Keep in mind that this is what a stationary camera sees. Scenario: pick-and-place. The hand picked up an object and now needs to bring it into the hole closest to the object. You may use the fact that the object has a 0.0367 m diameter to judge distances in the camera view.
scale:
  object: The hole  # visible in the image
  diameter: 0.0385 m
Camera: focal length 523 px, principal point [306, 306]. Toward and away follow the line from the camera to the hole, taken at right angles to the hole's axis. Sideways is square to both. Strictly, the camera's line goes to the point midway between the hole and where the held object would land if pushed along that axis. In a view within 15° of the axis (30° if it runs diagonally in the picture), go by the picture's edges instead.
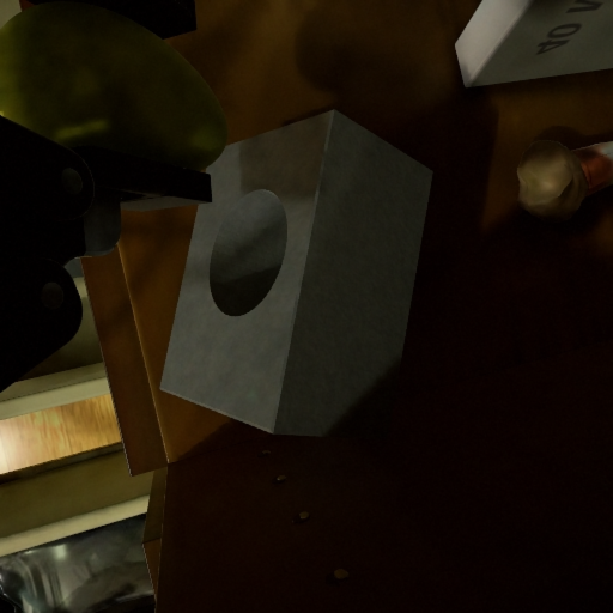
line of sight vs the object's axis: 61°

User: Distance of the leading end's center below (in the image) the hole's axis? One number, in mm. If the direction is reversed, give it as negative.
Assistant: -26.3

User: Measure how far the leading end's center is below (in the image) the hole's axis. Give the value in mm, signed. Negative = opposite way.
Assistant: -26.3

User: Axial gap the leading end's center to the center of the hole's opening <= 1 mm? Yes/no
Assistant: no

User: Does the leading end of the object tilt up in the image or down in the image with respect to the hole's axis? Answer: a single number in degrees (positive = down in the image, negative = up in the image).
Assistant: -7

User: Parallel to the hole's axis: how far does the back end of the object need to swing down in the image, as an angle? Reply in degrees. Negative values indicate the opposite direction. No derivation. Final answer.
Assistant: -7
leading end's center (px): [223, 140]
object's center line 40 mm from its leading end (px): [61, 89]
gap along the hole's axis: 19.1 mm
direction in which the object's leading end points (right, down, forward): [0.76, 0.07, 0.65]
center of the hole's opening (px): [244, 252]

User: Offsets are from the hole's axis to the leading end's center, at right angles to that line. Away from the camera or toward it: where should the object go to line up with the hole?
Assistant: Away from it

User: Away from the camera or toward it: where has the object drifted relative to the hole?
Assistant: Toward it
